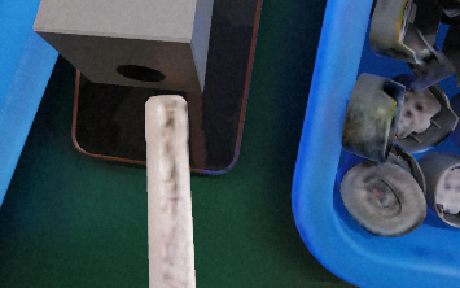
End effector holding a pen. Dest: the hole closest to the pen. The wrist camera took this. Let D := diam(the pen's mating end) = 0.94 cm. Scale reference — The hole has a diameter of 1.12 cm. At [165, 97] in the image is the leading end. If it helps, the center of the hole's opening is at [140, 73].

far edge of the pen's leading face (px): [164, 99]
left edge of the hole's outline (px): [115, 69]
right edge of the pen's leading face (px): [186, 96]
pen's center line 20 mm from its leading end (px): [168, 197]
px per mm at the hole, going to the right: 4.6
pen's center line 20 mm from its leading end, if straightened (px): [150, 197]
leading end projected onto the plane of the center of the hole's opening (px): [168, 79]
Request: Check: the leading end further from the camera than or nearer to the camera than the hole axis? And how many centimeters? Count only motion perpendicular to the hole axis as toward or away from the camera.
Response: 0.10 cm further
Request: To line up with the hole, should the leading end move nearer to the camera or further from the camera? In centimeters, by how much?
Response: 0.10 cm nearer
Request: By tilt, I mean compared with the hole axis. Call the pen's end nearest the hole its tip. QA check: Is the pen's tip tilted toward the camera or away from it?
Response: The tip is tilted 6° toward the camera.
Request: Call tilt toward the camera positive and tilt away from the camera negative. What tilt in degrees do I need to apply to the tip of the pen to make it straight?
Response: -6°
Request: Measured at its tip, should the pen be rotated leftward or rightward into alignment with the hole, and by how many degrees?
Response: Rightward, 11°
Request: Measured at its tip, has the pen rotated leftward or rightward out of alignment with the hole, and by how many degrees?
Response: Leftward, 11°
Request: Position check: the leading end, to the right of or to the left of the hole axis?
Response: right
